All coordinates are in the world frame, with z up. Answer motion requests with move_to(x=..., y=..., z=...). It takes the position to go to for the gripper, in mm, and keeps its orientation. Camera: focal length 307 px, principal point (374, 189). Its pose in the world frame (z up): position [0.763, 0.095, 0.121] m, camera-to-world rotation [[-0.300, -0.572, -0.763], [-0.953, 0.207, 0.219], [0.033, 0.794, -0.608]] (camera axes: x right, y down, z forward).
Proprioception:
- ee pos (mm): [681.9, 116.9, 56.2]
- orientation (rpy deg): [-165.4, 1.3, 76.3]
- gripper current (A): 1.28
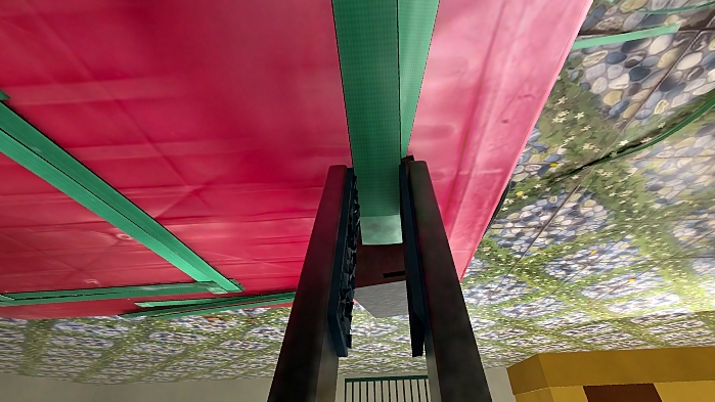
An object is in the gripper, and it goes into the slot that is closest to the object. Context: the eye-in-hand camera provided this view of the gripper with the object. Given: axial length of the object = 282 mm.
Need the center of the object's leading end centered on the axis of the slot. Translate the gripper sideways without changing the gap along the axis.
move_to(x=681.9, y=116.1, z=58.7)

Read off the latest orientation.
[-165.4, 1.3, 76.3]
